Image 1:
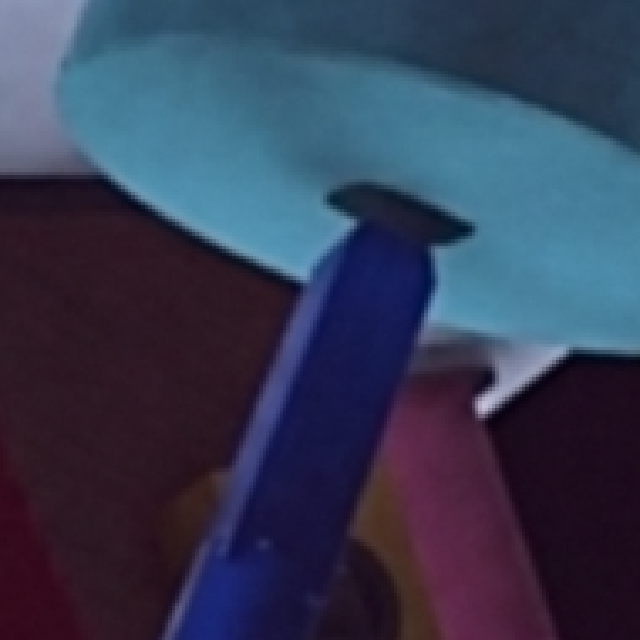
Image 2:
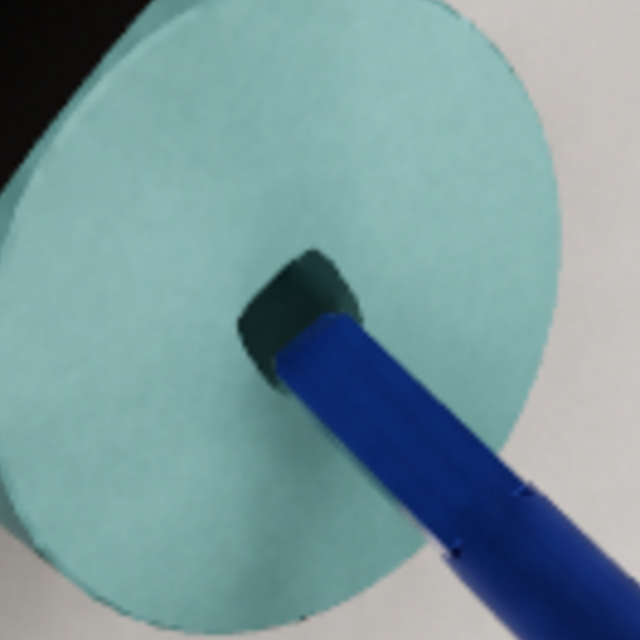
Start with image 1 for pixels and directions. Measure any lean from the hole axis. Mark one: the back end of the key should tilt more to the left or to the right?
right
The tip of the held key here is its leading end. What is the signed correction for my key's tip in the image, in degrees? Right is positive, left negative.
-3°
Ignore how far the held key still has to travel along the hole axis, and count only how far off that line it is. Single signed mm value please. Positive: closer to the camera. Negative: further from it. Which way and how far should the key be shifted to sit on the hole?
-1.8
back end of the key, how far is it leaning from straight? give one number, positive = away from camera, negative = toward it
-11°
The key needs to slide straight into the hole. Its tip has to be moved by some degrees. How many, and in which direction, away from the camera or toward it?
11 degrees, toward the camera.
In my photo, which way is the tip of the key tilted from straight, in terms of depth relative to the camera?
Away from the camera
